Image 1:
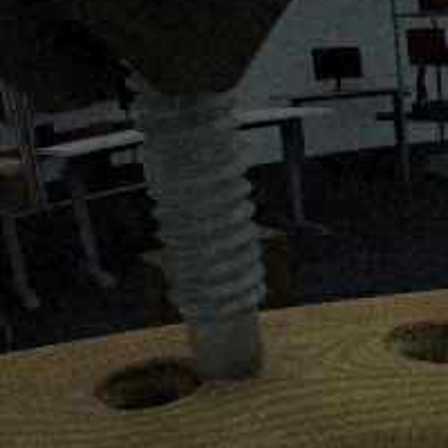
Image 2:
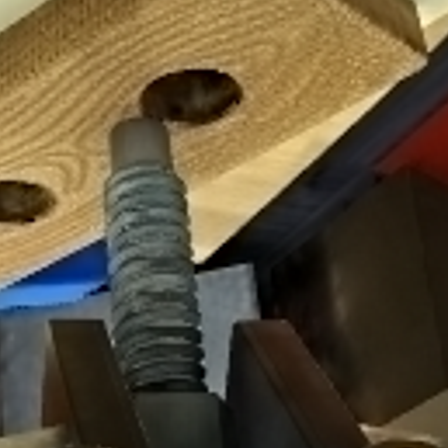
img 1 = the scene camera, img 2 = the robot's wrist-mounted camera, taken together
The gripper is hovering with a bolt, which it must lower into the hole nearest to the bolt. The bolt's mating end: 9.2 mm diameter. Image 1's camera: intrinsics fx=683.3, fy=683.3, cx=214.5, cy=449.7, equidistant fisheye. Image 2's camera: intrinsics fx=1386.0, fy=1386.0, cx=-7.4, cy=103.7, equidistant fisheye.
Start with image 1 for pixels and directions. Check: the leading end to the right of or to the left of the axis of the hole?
right
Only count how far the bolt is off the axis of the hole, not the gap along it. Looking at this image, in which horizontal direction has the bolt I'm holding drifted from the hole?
To the right.
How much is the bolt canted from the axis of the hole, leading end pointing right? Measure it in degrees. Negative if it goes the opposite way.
1.7
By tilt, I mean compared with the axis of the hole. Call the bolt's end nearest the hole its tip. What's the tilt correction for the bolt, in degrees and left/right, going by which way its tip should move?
1.7° left
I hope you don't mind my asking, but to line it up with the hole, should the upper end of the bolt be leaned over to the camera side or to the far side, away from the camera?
Far side
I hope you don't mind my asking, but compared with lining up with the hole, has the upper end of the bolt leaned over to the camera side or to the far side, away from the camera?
Camera side
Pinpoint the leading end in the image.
[230, 365]
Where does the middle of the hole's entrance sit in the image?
[149, 381]
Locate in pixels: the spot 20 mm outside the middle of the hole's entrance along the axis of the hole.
[118, 218]
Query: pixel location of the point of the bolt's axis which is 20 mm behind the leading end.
[201, 202]
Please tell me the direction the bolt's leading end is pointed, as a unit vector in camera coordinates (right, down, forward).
[0.16, 0.83, 0.54]
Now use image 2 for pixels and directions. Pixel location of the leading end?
[138, 132]
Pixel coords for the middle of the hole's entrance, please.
[190, 98]
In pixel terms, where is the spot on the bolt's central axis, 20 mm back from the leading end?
[150, 260]
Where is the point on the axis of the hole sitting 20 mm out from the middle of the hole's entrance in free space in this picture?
[206, 232]
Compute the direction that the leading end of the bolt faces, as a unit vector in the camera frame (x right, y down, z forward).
[-0.02, -0.81, 0.58]
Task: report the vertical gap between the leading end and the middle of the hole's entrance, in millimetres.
0
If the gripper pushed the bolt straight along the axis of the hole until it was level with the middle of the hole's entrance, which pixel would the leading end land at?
[138, 129]
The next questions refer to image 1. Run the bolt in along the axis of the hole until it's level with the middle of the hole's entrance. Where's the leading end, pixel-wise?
[230, 368]
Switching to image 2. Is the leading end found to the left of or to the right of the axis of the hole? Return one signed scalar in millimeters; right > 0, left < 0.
-7
